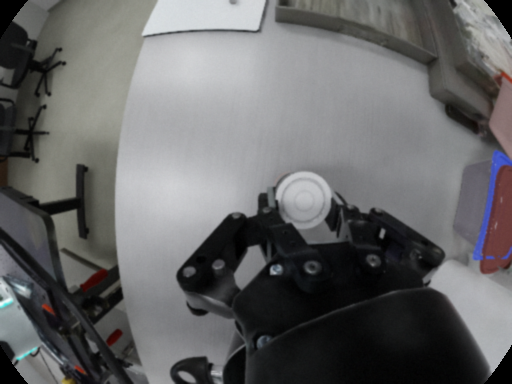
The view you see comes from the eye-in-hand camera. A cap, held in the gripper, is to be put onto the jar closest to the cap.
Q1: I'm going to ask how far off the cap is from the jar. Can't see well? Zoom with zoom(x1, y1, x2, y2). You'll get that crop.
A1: zoom(250, 160, 350, 260)
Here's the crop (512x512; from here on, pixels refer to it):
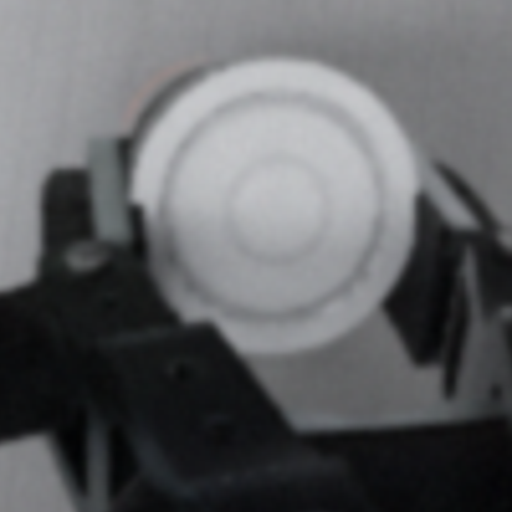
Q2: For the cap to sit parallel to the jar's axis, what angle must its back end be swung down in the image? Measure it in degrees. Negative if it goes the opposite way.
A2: -2.2
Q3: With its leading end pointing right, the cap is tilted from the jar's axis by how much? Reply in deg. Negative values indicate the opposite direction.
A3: -2.9
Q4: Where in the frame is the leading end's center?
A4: (260,194)
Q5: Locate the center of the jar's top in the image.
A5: (250,187)
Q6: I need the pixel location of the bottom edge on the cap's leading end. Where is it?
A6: (254,328)
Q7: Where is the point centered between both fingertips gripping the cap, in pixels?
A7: (238,182)
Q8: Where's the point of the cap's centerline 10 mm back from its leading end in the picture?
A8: (274,206)
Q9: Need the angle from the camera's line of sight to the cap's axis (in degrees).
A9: 14.7°
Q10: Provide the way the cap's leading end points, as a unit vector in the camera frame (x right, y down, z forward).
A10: [0.02, -0.14, 0.99]
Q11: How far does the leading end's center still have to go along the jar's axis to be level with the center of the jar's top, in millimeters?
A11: Unclear from nearly end-on: roughly 0 to 16 mm. A look from the side would help.
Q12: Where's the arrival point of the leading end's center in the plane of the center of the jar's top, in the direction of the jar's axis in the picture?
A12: (251,186)
